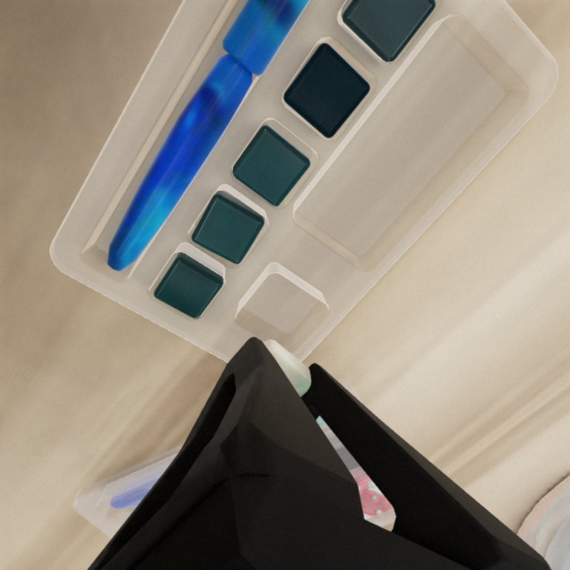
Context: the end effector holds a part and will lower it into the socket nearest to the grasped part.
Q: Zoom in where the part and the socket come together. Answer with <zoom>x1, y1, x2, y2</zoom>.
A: <zoom>150, 230, 380, 460</zoom>
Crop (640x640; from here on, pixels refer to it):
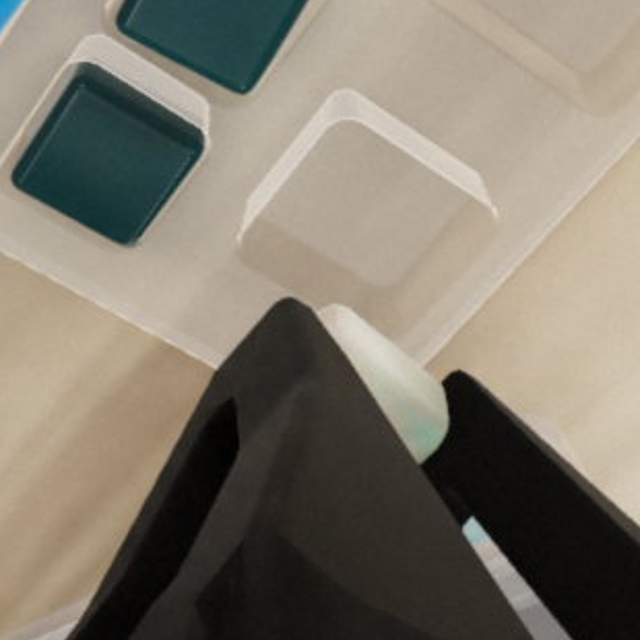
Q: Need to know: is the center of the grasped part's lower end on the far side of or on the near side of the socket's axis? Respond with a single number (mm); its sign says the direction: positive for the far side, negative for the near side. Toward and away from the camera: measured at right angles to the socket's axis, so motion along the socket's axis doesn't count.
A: +1.9
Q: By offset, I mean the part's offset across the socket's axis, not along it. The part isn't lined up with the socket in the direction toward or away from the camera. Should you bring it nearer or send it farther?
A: Nearer
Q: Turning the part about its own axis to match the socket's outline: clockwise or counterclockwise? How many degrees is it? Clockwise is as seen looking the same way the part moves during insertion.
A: Counterclockwise, 9°
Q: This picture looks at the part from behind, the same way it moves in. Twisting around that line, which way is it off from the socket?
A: Clockwise.
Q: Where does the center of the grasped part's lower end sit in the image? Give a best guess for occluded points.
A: (340, 387)
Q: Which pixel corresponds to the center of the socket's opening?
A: (368, 236)
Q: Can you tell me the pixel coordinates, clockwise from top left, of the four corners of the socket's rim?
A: (341, 109), (510, 220), (391, 349), (226, 251)
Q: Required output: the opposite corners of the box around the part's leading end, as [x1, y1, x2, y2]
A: [221, 290, 457, 475]
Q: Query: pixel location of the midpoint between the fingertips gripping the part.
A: (347, 373)
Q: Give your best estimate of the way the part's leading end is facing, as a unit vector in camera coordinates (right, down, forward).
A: [-0.05, -0.48, 0.88]
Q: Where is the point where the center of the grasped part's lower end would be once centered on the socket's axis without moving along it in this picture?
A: (379, 371)
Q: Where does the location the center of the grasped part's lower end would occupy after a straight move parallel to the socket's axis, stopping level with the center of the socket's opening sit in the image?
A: (335, 249)
